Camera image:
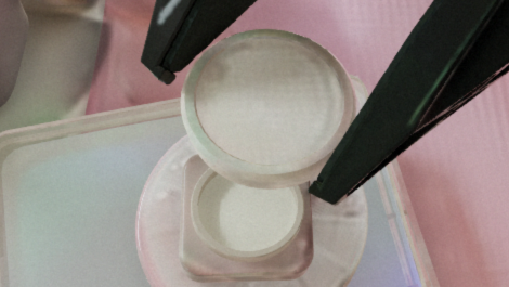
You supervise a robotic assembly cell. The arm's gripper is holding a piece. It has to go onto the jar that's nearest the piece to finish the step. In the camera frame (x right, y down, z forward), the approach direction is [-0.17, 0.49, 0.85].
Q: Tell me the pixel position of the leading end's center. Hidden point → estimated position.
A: (270, 112)

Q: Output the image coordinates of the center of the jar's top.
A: (247, 204)

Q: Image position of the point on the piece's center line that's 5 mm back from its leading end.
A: (269, 100)

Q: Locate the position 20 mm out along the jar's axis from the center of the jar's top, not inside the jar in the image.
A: (249, 171)

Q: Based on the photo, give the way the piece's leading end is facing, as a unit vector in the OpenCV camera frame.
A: [-0.11, 0.43, 0.89]

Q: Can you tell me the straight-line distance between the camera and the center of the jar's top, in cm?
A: 14.9 cm

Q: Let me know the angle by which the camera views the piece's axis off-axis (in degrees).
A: 24.0°

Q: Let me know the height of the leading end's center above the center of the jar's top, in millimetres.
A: 36.2 mm

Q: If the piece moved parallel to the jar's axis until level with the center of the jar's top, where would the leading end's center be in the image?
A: (262, 183)

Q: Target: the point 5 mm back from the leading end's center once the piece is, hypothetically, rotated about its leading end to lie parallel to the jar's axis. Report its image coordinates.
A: (271, 99)

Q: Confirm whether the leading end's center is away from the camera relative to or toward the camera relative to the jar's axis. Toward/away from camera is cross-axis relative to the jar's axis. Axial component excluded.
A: Away

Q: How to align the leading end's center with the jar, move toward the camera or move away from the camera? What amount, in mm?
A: Toward, 5.4 mm

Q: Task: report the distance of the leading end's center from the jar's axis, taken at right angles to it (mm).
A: 6.1 mm

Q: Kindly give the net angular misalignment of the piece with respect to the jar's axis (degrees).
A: 5.2°
